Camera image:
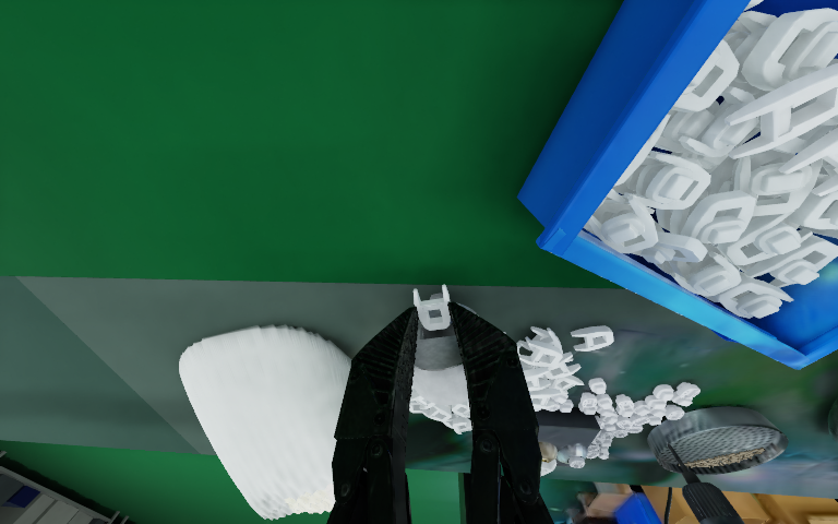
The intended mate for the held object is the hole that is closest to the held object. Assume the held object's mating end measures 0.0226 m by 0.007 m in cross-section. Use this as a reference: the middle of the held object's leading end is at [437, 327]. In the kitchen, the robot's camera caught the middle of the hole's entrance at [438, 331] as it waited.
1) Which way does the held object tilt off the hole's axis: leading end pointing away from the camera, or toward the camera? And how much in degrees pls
9° toward
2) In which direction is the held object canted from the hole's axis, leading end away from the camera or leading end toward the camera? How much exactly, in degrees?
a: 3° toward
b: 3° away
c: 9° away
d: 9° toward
d
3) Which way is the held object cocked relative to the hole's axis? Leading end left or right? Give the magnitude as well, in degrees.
2° left
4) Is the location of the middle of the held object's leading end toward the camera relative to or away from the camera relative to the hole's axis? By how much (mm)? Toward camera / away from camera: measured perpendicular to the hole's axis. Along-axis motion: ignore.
1.6 mm away
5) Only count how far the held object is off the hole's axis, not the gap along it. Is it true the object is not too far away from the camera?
No
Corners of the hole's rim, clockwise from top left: [420, 327], [457, 322], [459, 335], [419, 339]
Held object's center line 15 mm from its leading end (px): [433, 308]
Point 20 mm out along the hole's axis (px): [432, 309]
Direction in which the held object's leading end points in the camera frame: [0.21, 0.91, 0.36]
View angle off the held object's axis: 54°
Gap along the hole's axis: 2.3 mm
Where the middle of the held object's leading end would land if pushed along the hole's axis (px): [438, 329]
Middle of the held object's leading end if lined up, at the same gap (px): [438, 328]
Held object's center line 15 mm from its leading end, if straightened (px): [433, 310]
